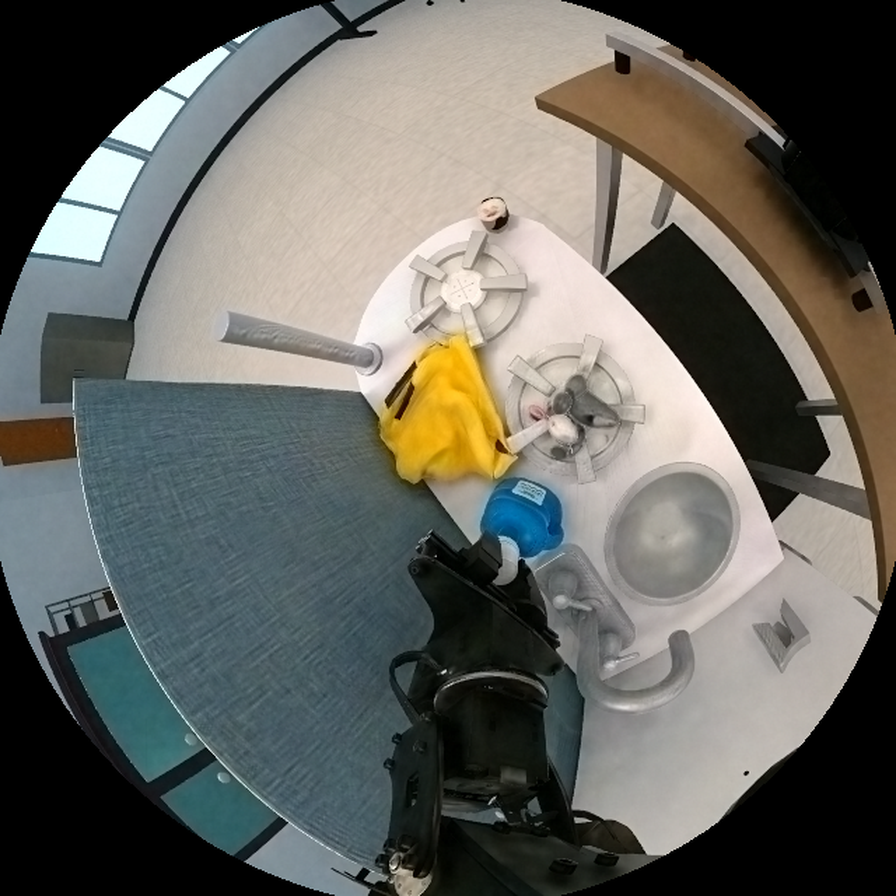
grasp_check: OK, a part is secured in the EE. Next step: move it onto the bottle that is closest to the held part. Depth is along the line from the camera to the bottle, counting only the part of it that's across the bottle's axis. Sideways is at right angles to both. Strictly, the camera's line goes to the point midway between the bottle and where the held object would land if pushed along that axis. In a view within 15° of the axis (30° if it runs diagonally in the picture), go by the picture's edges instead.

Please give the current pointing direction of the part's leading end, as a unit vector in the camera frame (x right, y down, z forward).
[0.11, -0.18, 0.98]
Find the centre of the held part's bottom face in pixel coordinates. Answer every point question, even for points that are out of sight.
(499, 552)
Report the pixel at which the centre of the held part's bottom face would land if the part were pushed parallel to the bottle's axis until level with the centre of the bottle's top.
(505, 542)
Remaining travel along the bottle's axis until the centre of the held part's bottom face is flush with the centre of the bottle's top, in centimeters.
1.8 cm
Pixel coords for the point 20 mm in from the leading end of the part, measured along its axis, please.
(500, 568)
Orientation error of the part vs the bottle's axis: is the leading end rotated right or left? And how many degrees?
left, 16 degrees
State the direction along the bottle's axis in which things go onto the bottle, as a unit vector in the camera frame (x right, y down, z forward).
[0.37, -0.08, 0.93]
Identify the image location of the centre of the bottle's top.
(505, 541)
